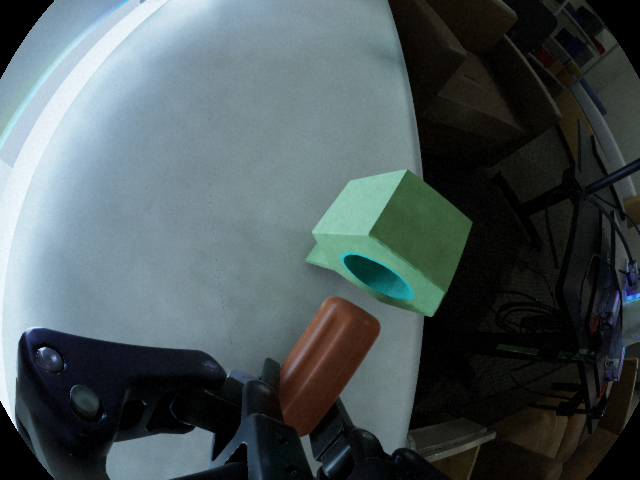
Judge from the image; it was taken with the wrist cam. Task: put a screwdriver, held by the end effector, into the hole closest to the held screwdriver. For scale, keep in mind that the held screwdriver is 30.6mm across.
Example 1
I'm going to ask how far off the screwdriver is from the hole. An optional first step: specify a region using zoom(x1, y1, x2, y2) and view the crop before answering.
zoom(210, 210, 470, 470)
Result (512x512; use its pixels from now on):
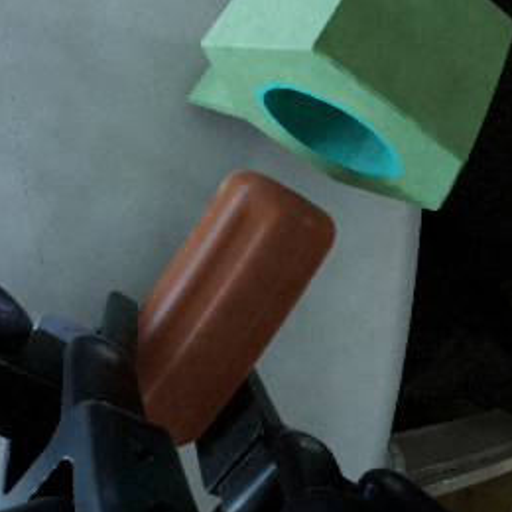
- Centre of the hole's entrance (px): (327, 134)
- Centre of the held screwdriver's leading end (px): (289, 193)
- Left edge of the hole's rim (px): (262, 96)
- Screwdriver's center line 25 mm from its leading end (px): (233, 282)
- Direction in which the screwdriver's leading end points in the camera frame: [0.54, -0.80, 0.25]
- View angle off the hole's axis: 72°
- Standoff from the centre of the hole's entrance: 0.012 m
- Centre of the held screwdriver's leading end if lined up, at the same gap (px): (299, 180)
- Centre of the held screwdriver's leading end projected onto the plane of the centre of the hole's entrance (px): (314, 153)
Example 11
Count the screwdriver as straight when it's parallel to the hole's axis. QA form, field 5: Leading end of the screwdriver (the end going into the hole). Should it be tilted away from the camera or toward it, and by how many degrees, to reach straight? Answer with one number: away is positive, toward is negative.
4°
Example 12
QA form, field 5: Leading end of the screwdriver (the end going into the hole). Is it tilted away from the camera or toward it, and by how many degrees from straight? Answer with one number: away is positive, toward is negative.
-4°
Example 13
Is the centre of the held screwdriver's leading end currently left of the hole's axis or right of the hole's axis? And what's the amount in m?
0.000 m
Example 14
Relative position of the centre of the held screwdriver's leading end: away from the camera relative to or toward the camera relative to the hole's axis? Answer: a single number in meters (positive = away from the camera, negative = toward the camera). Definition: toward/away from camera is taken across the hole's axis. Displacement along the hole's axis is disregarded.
0.018
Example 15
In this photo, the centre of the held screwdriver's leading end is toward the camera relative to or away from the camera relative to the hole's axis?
Away
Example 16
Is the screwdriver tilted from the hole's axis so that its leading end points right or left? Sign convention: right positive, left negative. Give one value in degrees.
-1
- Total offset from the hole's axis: 0.018 m
